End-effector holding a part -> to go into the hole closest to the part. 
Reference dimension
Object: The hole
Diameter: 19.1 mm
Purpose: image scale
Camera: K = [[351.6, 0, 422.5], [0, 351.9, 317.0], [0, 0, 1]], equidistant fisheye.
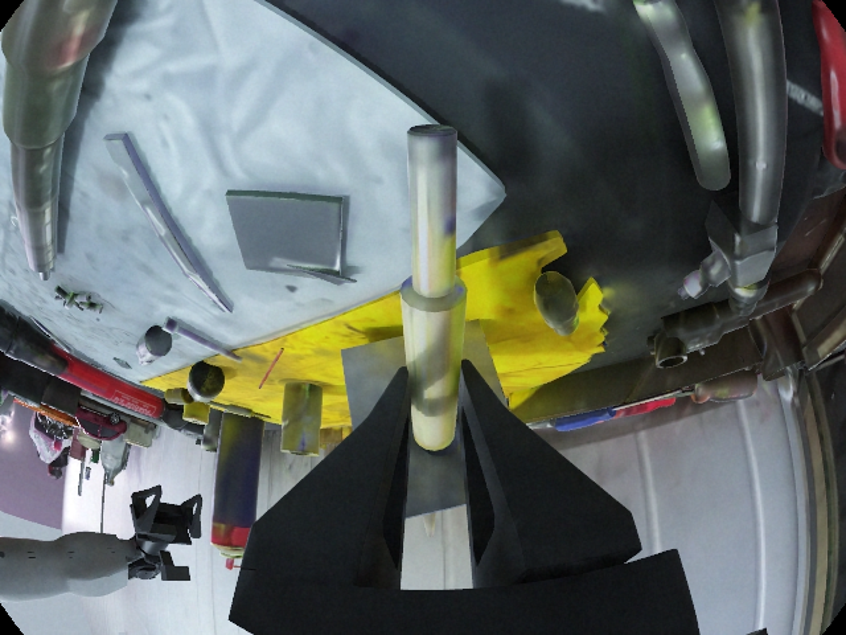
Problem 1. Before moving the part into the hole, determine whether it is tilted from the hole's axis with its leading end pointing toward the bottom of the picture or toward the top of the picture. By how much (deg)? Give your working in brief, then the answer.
Leading end at [434, 432]
50 mm back along its center line: [434, 356]
If it were straight, that would be at [431, 403]
The difference has a component of 49.2 px toward the top of the picture
At about 3.17 px/mm, that's 49.2 / 3.17 = 15.5 mm
Its tail end leans asin(15.5 / 50) = 18° that way, so its leading end points toward the bottom of the picture
Answer: down, 18°
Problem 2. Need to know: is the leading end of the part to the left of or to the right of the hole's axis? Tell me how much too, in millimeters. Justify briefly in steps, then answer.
Leading end at [434, 432], hole at [439, 434]
Gap along the axis ≈ 4.0 mm
Pushed straight in, it lands at [434, 434]
Its miss has a component of 5.0 px left
Scale that way ≈ 2.31 px/mm
Offset = 5.0 / 2.31 = 2.2 mm
Answer: left, 2.2 mm
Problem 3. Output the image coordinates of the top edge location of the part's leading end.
[433, 415]
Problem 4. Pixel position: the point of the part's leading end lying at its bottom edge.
[434, 451]
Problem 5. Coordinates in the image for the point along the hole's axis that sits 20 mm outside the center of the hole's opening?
[439, 425]
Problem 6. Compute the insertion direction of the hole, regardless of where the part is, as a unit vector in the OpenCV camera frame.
[0.04, 0.48, 0.88]
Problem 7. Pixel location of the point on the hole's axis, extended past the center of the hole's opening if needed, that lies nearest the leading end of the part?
[439, 432]
